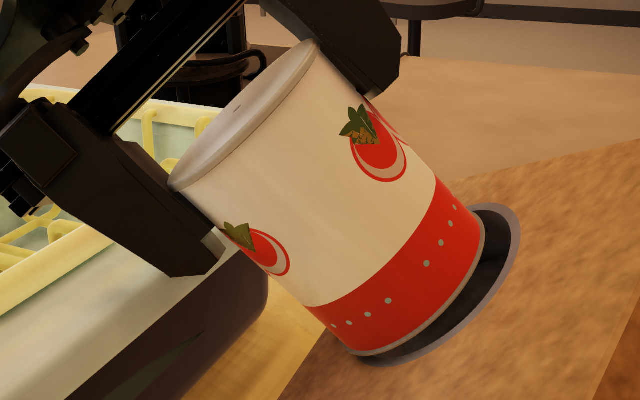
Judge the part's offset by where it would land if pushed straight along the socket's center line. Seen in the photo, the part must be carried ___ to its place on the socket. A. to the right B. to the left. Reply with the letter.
A

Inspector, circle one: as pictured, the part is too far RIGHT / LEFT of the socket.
Left

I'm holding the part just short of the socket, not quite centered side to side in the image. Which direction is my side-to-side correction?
Rightward.
